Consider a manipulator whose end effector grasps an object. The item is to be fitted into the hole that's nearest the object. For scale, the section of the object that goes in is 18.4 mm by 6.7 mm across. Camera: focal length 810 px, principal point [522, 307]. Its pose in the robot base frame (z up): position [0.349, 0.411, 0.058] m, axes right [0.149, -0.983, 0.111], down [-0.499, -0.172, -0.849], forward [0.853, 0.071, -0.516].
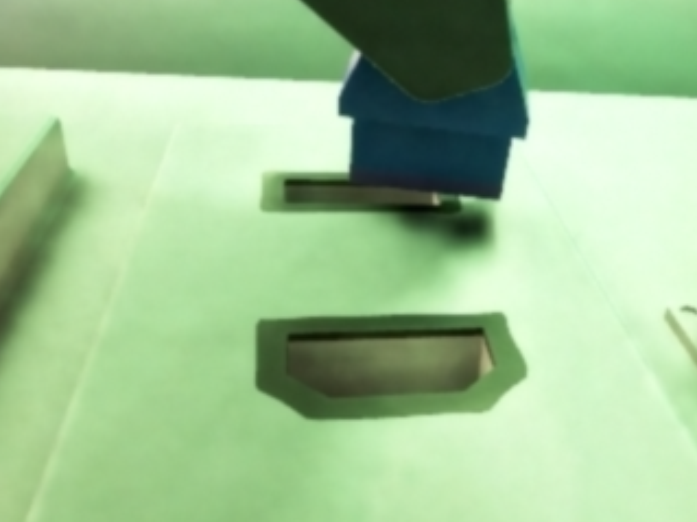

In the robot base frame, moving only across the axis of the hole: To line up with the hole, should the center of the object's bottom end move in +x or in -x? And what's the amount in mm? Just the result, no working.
0.5 mm +x
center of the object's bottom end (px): [427, 177]

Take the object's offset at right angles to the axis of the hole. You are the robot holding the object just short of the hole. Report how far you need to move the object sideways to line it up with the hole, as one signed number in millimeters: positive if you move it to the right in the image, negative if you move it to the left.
-8.0 mm
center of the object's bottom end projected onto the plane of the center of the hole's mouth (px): [426, 203]

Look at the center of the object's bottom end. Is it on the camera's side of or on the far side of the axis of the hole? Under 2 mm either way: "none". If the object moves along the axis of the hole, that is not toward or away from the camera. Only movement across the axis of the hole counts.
camera's side

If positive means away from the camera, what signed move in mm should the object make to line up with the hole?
+2.7 mm

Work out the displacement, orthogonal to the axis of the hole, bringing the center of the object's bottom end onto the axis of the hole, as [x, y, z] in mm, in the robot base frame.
[0.5, 8.5, 0.0]
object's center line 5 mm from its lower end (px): [431, 142]
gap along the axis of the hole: 3.6 mm
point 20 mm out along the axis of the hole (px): [363, 30]

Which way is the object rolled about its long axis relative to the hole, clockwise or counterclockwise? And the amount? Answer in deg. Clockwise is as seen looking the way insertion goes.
10.2° clockwise

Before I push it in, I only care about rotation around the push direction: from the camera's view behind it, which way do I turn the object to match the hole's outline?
Counterclockwise

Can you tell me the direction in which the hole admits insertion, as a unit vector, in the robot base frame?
[0.00, 0.00, -1.00]

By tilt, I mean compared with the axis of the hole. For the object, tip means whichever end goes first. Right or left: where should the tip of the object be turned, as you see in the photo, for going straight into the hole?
right

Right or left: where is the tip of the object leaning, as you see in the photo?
left

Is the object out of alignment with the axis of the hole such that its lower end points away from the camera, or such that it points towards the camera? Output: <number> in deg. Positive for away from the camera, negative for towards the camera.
+10.3

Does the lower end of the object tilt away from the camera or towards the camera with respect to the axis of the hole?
away
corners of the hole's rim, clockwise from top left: [283, 178], [434, 181], [442, 204], [282, 203]
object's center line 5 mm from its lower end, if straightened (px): [429, 138]
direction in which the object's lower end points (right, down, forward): [-0.16, 0.74, 0.65]
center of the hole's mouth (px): [362, 191]
